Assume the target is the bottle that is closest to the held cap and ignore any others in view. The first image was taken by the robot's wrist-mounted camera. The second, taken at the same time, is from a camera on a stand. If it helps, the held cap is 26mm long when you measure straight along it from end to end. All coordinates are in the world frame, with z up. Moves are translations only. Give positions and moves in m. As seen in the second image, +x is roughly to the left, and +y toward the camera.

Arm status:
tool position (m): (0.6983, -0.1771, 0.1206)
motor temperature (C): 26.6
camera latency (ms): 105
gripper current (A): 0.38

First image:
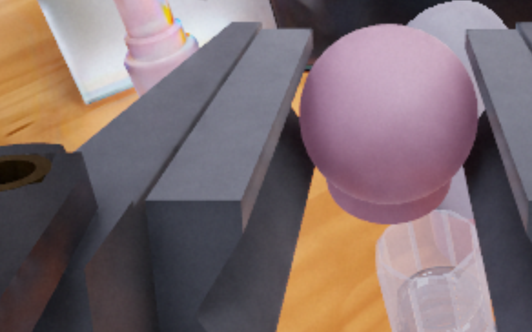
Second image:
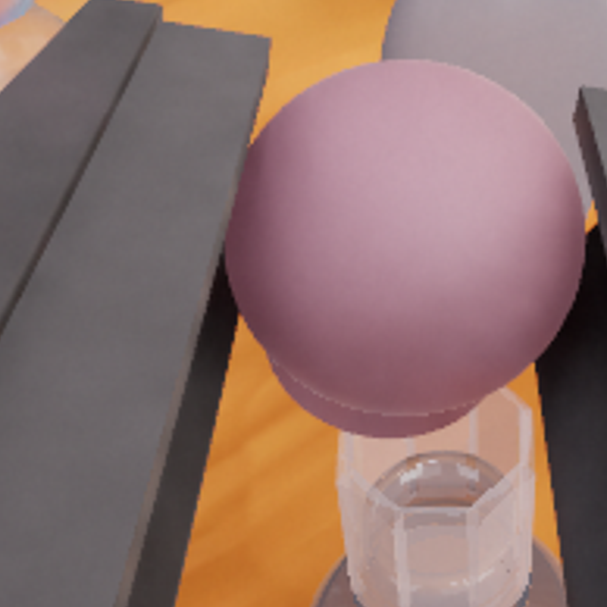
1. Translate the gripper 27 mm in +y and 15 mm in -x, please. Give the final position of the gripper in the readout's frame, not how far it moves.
(0.6833, -0.1501, 0.1206)
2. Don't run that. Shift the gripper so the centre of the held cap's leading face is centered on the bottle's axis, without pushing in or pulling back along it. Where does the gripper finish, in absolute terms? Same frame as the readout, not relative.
(0.6949, -0.1788, 0.1206)
